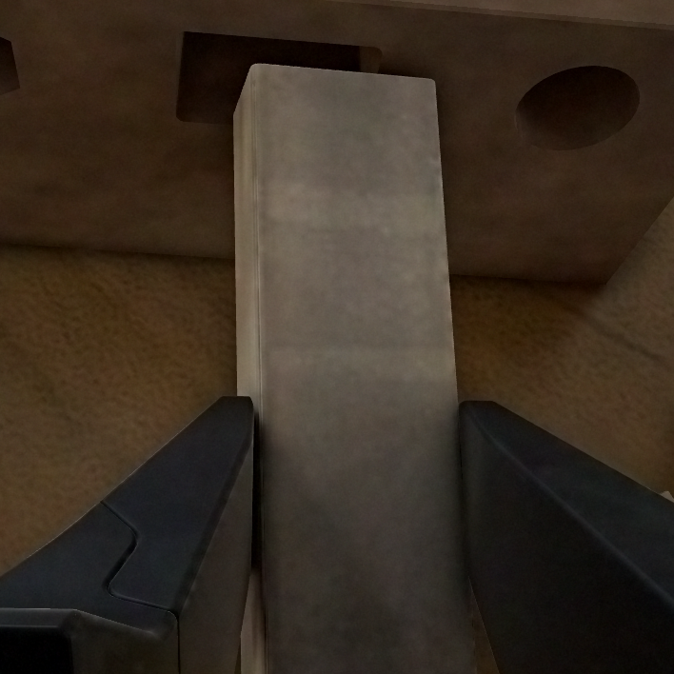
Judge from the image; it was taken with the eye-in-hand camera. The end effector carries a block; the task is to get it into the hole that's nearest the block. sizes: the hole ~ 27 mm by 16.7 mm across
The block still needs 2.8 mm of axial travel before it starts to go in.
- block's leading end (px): (331, 98)
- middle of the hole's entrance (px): (274, 86)
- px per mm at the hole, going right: 7.3
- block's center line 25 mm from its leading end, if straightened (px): (333, 252)
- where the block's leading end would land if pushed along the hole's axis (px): (331, 82)
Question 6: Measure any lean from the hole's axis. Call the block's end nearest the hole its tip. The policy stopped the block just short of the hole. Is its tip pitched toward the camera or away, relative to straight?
Its tip is pitched toward the camera.
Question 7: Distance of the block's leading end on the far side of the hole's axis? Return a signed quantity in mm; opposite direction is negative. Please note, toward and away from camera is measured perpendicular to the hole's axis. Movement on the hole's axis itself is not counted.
-1
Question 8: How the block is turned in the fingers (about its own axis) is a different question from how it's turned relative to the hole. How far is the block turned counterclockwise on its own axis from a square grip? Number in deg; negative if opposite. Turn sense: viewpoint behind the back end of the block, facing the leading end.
-11
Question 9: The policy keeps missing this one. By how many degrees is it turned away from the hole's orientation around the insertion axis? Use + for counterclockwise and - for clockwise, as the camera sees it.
-7°
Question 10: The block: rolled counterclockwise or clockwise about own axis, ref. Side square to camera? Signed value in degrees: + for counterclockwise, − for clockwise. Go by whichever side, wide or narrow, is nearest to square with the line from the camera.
-17
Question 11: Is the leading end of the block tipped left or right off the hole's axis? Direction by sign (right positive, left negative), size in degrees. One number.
-2
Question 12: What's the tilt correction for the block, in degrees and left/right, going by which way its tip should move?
2° right
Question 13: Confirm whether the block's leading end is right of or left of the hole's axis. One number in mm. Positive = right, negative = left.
8
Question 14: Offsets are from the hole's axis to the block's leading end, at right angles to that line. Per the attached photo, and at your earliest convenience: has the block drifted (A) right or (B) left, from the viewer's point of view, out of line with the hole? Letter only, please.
A
